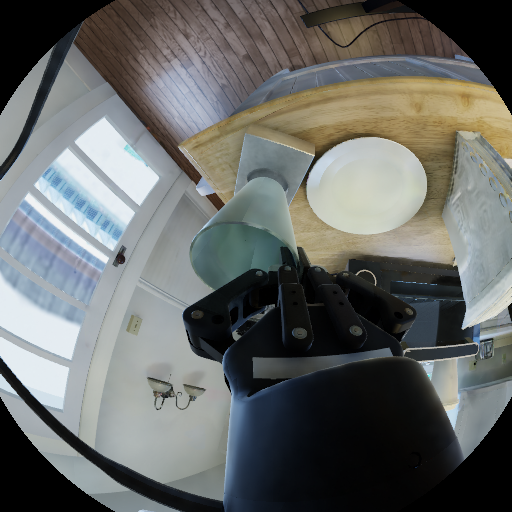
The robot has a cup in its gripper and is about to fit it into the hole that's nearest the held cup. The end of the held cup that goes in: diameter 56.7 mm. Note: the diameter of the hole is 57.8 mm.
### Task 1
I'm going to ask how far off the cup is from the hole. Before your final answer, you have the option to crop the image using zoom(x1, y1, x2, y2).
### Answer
zoom(150, 150, 350, 350)
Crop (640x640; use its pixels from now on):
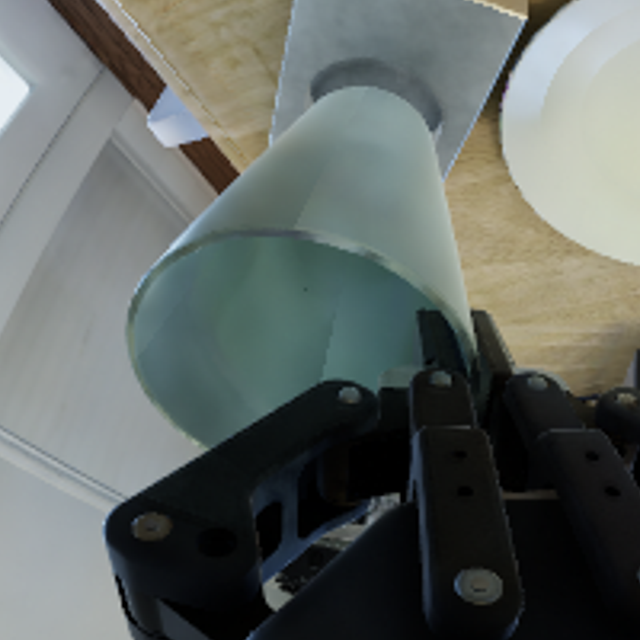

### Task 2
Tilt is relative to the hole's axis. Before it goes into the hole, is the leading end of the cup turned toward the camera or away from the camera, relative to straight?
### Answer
away

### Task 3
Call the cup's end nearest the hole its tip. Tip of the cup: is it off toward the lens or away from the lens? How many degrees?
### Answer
Away from the lens, 18.6°

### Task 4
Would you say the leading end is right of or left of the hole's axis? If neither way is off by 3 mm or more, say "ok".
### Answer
ok

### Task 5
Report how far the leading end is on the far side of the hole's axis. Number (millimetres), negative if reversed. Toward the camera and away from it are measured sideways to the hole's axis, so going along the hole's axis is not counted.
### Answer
1.2
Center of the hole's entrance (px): [372, 114]
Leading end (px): [364, 150]
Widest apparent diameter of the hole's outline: 140 px
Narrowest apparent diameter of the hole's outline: 102 px
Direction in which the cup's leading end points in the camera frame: [0.16, -0.67, 0.73]
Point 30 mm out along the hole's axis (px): [357, 164]
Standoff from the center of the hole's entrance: 20.0 mm
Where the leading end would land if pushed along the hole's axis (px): [374, 117]
